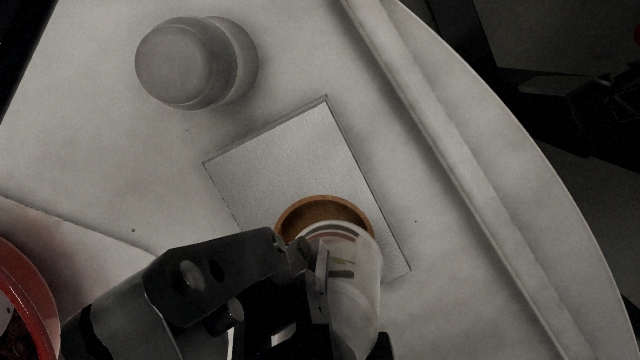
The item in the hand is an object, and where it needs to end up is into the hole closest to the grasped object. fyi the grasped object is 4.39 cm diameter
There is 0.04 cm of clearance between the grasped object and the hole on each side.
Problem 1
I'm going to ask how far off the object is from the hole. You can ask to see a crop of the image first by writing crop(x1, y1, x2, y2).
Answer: crop(240, 150, 450, 360)
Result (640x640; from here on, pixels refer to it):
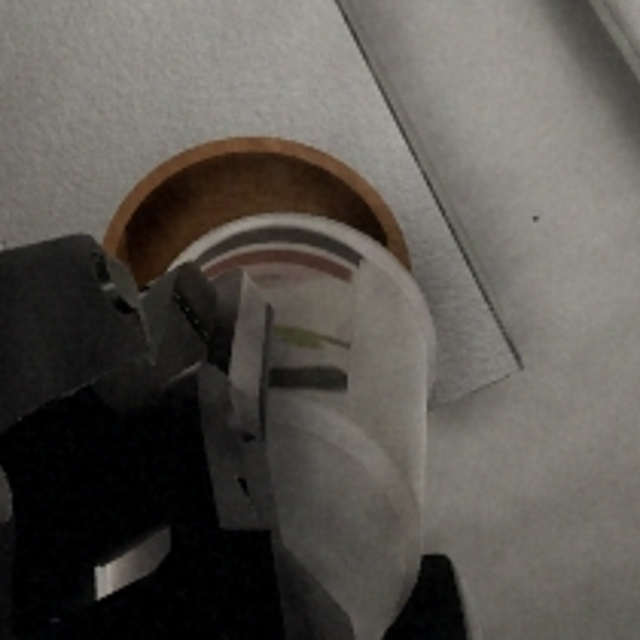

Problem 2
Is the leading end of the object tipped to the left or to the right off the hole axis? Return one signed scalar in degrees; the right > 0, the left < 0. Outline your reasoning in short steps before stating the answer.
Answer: Leading end at (290, 345)
30 mm back along its center line: (272, 448)
If it were straight, that would be at (290, 439)
The difference has a component of 17.9 px to the left
At about 7.58 px/mm, that's 17.9 / 7.58 = 2.4 mm
Its rear end leans asin(2.4 / 30) = 5° that way, so its leading end points to the right
Answer: 5

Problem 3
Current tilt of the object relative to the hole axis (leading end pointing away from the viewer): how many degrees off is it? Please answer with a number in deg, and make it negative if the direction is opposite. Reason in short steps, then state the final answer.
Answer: If it were straight, the object would be seen about 24° from end-on
It's seen about 27° from end-on
Its rear end leans 27 - 24 = 3° away from the viewer, so its leading end points toward the viewer
Answer: -3

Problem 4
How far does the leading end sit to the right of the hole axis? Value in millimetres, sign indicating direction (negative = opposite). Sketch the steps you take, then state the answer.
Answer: Leading end at (290, 345), hole at (254, 288)
Gap along the axis ≈ 9.2 mm
Pushed straight in, it lands at (290, 320)
Its miss has a component of 36.8 px to the right
Scale that way ≈ 6.37 px/mm
Offset = 36.8 / 6.37 = 5.8 mm
Answer: 5.8

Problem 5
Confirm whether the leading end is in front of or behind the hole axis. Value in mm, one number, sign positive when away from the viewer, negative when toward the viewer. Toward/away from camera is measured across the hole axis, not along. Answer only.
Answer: 5.3

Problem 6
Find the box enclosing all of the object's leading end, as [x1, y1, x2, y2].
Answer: [146, 210, 435, 472]

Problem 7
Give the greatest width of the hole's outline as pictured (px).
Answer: 286

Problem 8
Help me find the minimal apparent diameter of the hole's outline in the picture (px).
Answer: 266

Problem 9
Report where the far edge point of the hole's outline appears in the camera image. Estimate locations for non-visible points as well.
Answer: (251, 418)

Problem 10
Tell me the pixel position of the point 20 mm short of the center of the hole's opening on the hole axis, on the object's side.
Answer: (250, 340)

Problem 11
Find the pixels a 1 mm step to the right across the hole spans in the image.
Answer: 6.4

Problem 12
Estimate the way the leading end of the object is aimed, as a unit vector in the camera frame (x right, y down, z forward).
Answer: [0.11, -0.29, 0.95]
